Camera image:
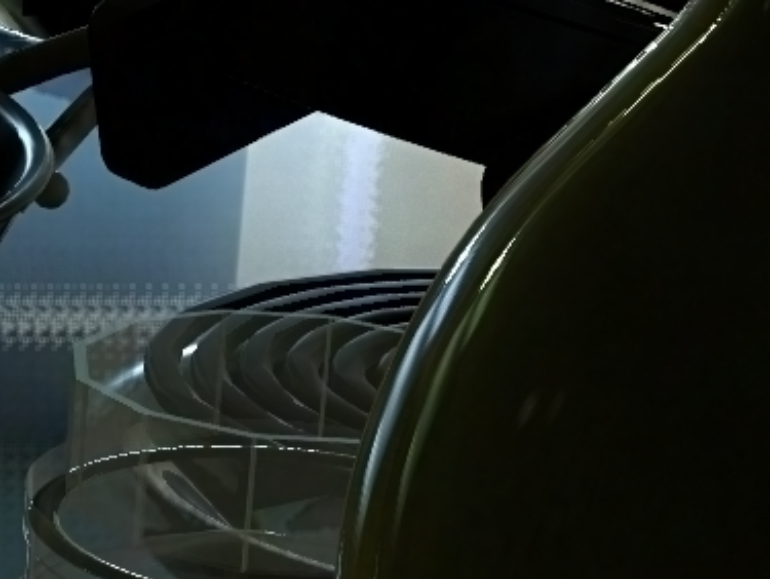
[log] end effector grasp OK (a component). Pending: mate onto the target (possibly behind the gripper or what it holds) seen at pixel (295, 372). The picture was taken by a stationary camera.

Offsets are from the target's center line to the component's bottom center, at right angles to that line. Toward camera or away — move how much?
9 mm toward the camera.
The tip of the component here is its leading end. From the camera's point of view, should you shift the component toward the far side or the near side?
The near side
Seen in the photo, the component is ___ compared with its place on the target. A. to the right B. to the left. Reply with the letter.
A
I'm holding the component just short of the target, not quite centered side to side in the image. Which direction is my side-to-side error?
Rightward.
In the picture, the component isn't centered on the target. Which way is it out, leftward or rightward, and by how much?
Rightward, 10 mm
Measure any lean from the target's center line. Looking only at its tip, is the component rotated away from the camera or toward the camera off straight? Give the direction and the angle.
Toward the camera, 8°
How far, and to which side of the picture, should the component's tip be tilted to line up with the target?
13° to the right
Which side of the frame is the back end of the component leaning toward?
Right
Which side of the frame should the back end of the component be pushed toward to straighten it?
Left
